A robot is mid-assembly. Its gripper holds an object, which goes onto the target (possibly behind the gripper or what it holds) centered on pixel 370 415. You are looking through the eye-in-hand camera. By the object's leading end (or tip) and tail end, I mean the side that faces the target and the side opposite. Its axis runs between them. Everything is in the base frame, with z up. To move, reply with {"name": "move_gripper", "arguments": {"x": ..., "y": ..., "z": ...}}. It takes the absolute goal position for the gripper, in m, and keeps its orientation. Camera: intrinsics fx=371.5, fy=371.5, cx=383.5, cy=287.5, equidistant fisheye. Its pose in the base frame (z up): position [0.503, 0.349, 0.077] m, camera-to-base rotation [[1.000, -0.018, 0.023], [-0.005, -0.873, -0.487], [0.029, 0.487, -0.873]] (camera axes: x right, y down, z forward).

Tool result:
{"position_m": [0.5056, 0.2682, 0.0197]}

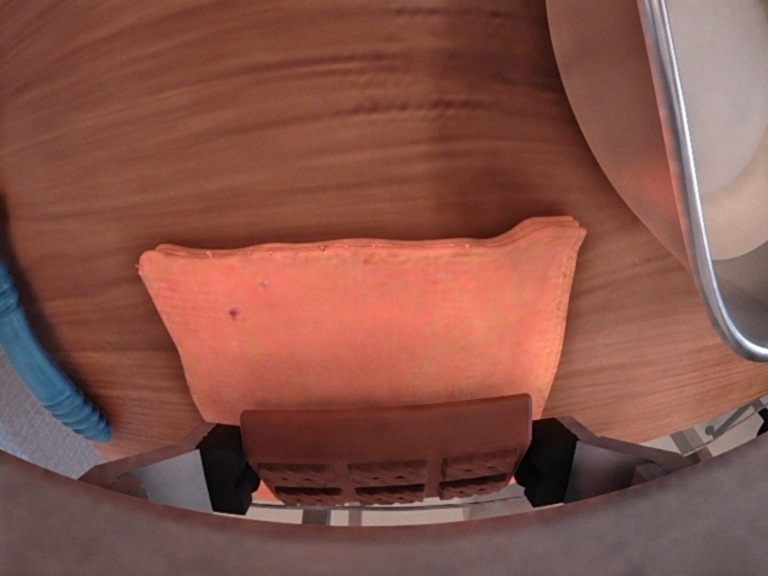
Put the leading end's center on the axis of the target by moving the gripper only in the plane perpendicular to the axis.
{"name": "move_gripper", "arguments": {"x": 0.5010, "y": 0.2677, "z": 0.0197}}
